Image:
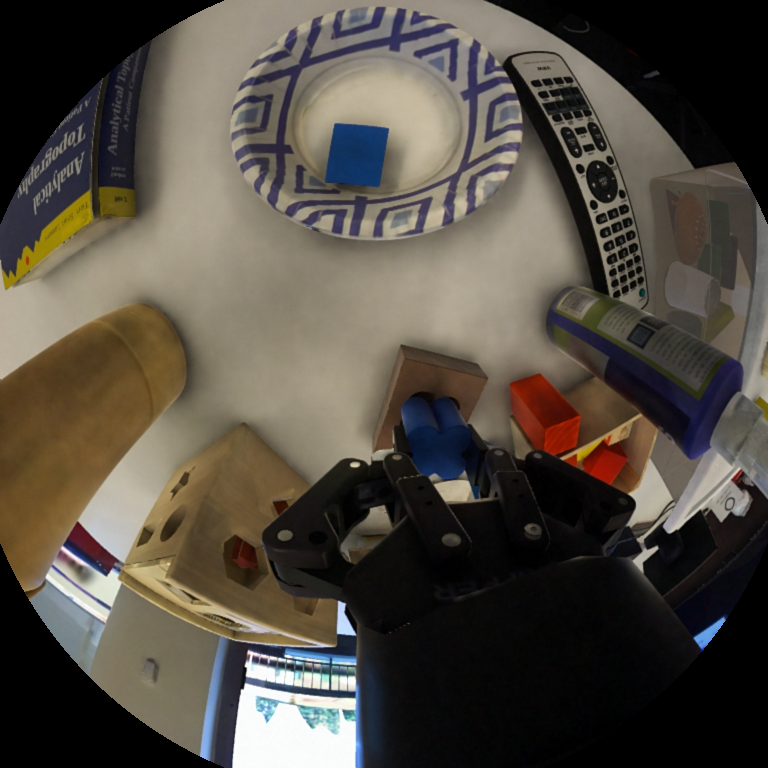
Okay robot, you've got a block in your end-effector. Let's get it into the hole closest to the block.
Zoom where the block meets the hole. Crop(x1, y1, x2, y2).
crop(340, 350, 490, 500)
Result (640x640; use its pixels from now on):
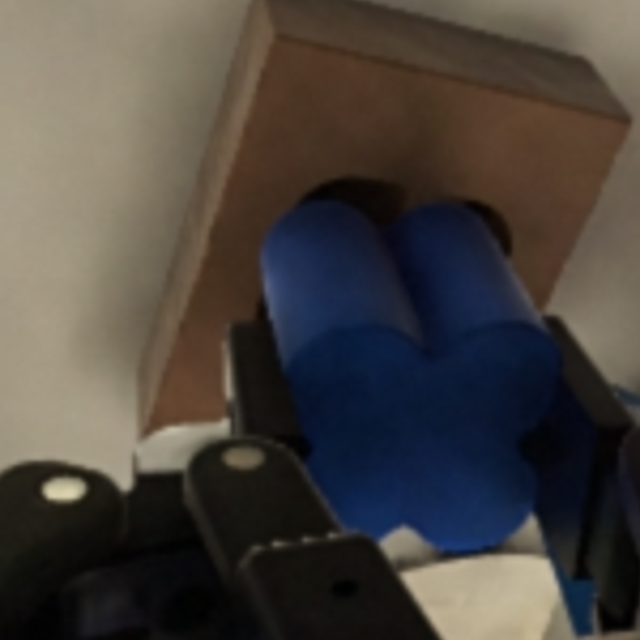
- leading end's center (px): [373, 306]
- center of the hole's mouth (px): [382, 288]
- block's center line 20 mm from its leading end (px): [394, 371]
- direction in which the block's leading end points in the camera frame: [-0.02, -0.35, 0.94]
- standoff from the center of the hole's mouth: 4 mm
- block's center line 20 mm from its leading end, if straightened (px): [396, 388]
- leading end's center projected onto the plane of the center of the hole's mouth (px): [368, 290]

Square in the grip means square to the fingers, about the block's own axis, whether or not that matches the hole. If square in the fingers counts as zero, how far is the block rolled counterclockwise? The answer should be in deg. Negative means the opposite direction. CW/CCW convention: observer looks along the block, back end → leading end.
-1

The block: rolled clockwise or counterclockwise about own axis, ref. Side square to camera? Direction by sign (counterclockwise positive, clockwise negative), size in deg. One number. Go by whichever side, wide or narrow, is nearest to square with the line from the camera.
-21

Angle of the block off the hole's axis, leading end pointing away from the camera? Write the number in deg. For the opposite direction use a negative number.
9

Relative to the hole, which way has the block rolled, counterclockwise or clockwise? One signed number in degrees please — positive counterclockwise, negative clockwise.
13
